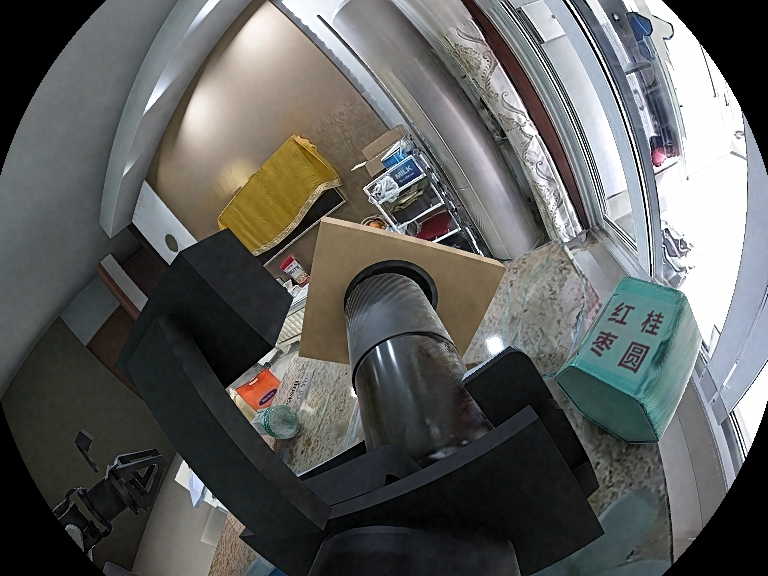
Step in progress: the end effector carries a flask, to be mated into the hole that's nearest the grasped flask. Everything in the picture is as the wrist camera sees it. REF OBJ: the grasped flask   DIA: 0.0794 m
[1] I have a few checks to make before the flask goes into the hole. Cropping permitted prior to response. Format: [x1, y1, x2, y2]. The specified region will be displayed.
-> [200, 190, 540, 530]
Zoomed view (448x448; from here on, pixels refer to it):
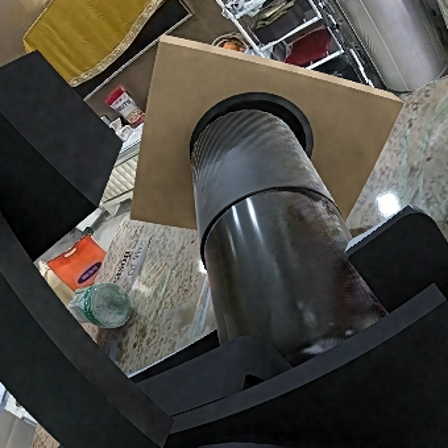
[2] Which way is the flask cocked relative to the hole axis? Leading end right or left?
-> left
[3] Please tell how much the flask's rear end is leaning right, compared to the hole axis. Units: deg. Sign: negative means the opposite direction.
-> 3
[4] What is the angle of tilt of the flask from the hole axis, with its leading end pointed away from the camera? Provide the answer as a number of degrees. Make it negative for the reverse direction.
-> 2
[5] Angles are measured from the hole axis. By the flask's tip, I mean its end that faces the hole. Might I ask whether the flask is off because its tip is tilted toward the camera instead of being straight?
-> No
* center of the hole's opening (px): [252, 150]
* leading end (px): [245, 160]
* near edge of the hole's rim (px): [240, 101]
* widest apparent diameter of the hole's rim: 110 px
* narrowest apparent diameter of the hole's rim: 93 px
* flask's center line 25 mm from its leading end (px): [251, 178]
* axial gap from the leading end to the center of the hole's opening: 10.8 mm
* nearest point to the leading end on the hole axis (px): [254, 158]
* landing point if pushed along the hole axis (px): [244, 152]
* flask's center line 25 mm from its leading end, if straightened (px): [250, 179]
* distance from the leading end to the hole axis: 6.6 mm
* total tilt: 4°
